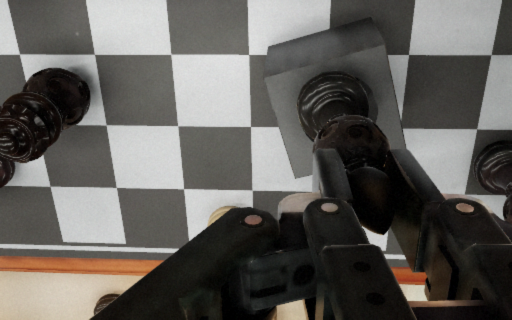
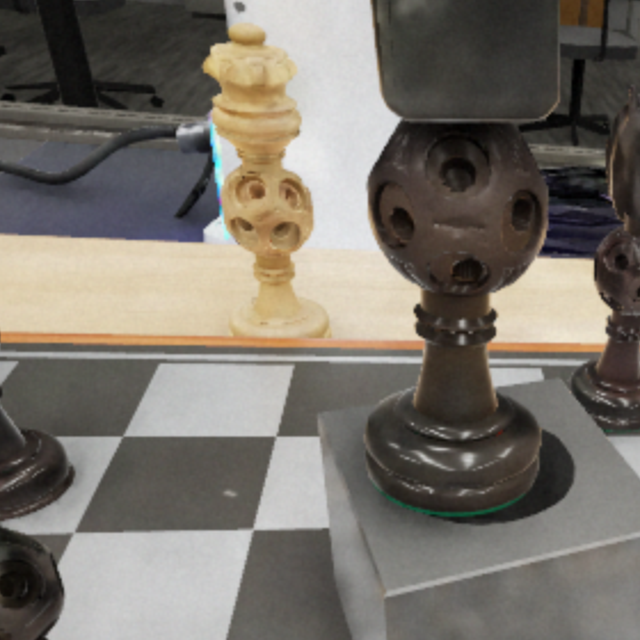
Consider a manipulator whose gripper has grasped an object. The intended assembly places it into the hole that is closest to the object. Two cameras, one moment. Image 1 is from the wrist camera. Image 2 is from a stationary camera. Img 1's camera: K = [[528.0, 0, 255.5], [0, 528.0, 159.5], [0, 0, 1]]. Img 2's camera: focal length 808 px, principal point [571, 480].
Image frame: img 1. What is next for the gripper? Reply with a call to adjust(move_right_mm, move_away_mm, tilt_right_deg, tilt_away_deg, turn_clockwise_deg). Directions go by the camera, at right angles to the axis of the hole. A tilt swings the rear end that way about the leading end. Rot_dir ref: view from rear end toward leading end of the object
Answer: adjust(2.8, 5.9, -5, -3, 0)
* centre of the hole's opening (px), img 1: [338, 113]
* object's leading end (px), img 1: [329, 102]
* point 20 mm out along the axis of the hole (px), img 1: [341, 133]
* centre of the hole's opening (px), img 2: [480, 463]
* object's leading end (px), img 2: [452, 472]
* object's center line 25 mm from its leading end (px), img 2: [457, 338]
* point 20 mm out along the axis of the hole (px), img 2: [484, 366]
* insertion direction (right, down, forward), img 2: [-0.10, 0.79, 0.60]
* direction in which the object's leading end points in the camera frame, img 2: [-0.11, 0.85, 0.52]
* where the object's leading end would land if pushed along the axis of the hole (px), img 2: [452, 476]
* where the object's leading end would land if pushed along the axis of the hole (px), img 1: [329, 101]
